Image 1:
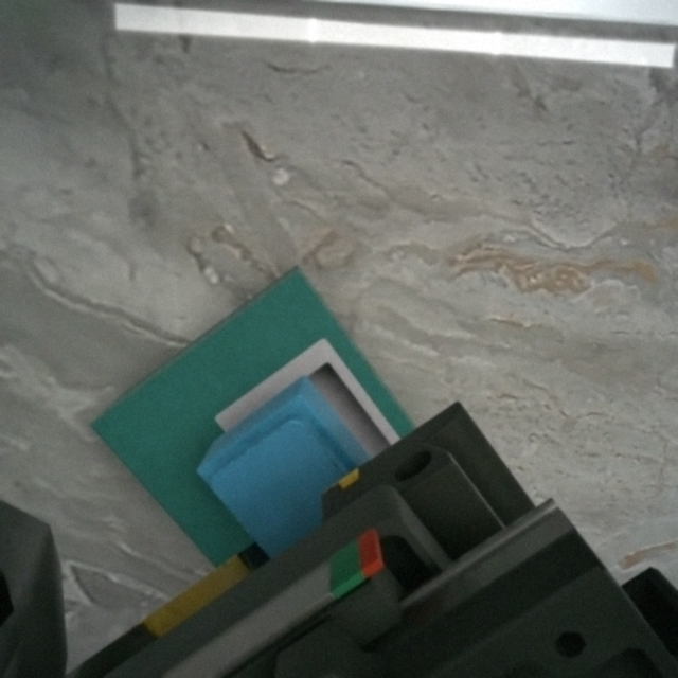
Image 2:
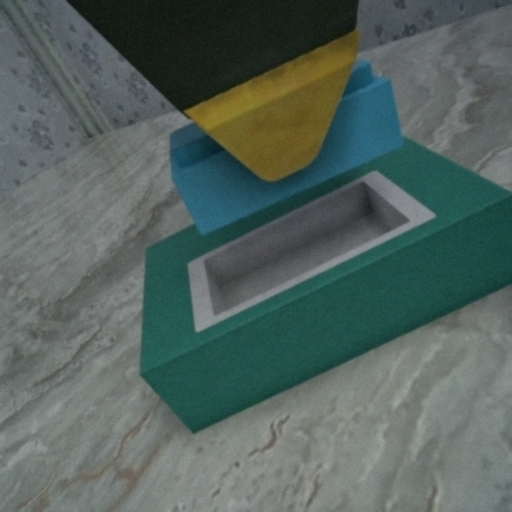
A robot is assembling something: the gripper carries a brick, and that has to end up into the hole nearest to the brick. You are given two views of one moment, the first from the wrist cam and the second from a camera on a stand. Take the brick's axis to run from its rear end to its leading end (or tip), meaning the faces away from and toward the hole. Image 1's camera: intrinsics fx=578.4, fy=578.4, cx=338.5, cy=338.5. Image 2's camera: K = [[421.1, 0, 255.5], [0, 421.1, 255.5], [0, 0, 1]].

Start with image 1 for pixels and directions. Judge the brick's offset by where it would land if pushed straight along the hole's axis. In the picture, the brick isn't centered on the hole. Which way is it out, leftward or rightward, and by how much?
Leftward, 5.7 mm
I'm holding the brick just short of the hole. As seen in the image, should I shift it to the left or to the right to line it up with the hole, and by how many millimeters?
To the right, 5.7 mm
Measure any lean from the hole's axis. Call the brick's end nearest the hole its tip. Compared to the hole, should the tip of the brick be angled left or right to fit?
Left.
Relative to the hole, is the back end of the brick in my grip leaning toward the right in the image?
No
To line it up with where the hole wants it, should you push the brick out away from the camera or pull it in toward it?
Push out
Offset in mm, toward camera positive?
4.9 mm
